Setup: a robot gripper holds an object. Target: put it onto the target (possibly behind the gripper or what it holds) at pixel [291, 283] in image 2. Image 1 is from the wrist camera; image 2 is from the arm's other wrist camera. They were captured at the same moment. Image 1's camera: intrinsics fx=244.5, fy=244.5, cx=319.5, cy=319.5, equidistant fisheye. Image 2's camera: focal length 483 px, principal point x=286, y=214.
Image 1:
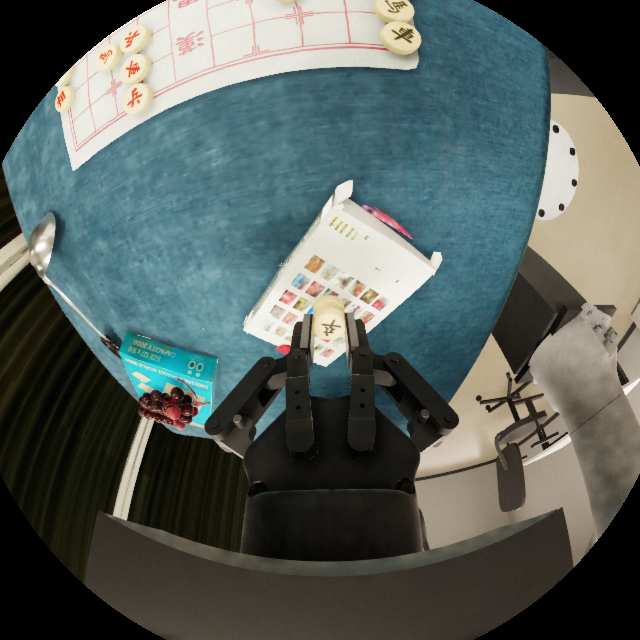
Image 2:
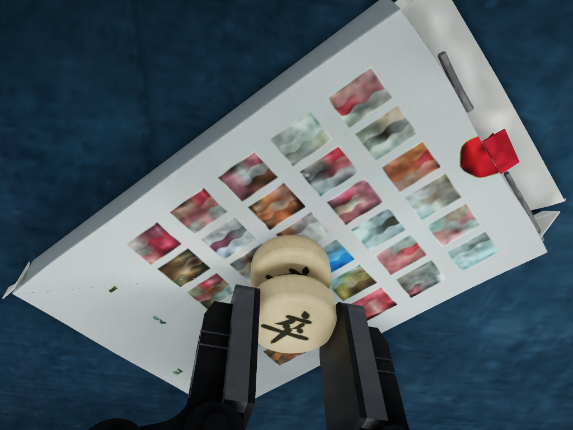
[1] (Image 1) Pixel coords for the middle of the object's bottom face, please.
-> x=329, y=319
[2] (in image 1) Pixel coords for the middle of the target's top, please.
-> x=329, y=314
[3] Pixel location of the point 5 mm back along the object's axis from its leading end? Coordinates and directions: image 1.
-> x=329, y=323
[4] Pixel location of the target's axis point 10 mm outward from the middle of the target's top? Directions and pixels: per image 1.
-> x=329, y=322
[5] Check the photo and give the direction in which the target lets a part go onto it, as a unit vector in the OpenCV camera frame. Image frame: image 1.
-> [0.01, -0.67, 0.74]
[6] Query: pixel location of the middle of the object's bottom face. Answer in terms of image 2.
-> x=291, y=301
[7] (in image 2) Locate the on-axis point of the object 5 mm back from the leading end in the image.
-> x=292, y=315
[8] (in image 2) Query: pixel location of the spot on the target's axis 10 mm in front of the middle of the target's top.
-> x=292, y=306
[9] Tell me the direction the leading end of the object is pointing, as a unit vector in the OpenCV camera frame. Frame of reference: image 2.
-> [-0.01, -0.62, 0.78]
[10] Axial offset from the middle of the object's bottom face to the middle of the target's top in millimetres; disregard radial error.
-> 7.4 mm
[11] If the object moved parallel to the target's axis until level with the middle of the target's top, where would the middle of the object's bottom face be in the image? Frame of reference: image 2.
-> x=290, y=285
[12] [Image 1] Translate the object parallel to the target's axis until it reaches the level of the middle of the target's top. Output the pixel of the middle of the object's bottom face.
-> x=328, y=313
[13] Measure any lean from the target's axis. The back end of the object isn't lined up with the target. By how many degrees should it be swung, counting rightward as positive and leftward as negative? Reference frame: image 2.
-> +2°
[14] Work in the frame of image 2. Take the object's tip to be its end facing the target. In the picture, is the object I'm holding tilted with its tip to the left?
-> No
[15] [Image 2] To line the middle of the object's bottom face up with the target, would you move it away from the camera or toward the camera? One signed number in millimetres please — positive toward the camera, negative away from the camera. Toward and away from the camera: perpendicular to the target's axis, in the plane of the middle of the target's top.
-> +0.5
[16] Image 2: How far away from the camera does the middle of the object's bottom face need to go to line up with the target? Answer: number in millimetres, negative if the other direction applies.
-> -0.5
